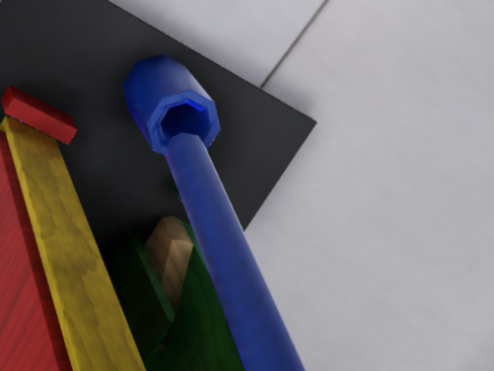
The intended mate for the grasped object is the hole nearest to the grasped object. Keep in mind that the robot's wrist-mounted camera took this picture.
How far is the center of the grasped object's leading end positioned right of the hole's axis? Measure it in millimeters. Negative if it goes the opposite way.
-3.8
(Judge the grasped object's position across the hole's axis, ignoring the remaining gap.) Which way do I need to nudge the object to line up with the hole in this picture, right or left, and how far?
Right, 3.8 mm
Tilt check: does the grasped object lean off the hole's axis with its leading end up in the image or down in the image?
up
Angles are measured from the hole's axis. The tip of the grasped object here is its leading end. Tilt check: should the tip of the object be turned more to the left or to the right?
left
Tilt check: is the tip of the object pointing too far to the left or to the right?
right
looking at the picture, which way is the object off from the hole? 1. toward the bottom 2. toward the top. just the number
2
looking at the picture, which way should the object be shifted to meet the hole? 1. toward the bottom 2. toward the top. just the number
1
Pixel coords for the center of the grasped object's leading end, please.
(183, 145)
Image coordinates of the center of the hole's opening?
(183, 126)
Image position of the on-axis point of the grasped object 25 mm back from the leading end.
(203, 195)
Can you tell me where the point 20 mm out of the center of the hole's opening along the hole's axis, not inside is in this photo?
(204, 156)
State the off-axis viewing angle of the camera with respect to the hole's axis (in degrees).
25
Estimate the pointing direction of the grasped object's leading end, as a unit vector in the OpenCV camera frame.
[-0.19, -0.49, 0.85]
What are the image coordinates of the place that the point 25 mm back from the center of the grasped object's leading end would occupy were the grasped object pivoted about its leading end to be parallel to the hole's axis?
(211, 188)
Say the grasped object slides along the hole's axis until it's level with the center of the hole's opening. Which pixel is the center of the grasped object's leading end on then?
(168, 124)
